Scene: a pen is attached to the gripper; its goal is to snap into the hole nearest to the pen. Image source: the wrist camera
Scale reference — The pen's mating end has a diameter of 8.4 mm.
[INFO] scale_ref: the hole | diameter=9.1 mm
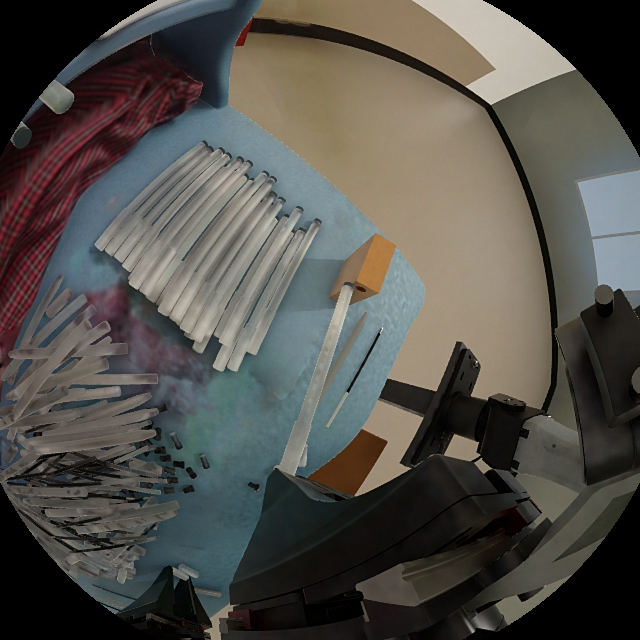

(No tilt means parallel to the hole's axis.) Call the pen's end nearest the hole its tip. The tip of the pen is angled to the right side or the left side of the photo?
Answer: It is angled to the left side.

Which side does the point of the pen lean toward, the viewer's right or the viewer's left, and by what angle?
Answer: The viewer's left, 5°

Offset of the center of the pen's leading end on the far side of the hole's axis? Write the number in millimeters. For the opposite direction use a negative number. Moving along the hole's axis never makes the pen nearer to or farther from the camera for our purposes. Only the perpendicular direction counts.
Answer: -6.2

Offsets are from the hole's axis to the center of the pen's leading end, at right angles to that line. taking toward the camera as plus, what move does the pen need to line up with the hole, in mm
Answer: -6.2 mm

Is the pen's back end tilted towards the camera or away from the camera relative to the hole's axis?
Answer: Towards

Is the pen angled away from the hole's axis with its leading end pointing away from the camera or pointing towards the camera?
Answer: Away
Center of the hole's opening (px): (360, 289)
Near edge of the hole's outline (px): (361, 287)
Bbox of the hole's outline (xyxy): [355, 286, 366, 292]
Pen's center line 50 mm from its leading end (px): (329, 344)
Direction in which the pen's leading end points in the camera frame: [0.30, -0.85, 0.42]
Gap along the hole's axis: 2.7 mm
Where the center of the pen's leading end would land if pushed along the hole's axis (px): (350, 281)
